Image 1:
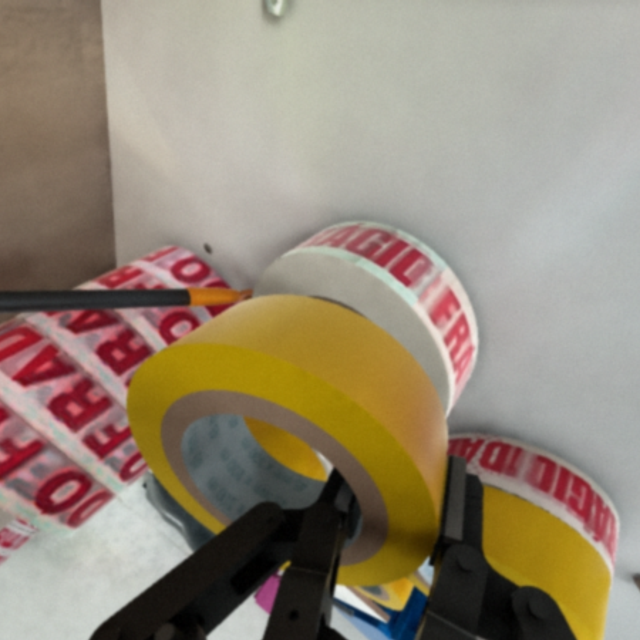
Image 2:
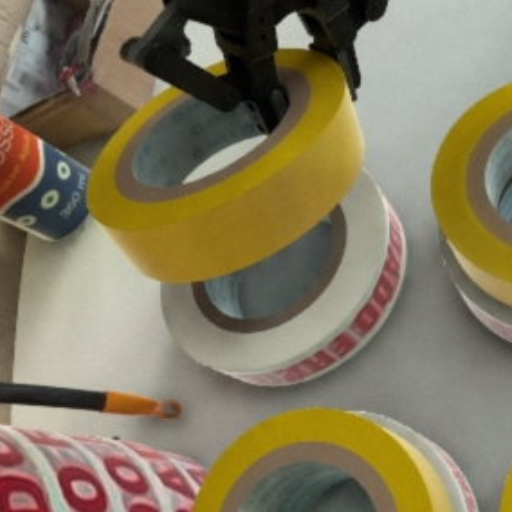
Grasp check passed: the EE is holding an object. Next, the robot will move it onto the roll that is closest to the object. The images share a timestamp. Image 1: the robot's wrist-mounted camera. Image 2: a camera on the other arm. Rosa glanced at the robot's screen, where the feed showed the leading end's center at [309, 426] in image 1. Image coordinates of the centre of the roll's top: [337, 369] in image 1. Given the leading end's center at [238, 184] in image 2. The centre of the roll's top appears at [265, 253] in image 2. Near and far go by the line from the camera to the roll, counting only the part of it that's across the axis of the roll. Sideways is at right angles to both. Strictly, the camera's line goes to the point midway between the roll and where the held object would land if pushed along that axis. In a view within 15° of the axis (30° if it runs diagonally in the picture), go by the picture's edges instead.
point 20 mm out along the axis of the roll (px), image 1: [318, 389]
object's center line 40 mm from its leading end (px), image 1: [269, 489]
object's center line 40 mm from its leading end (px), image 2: [210, 131]
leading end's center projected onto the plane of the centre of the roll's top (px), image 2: [278, 220]
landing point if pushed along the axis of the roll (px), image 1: [362, 367]
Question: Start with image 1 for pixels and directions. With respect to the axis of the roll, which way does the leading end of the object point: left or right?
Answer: left
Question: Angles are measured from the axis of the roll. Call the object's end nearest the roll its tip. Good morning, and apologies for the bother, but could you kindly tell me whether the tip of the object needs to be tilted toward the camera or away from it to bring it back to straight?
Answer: Toward
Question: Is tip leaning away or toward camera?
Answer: away
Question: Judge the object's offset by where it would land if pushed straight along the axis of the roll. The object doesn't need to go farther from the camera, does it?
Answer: Yes, it does.
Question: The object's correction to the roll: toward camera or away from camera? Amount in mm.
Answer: Away from camera, 18.1 mm.
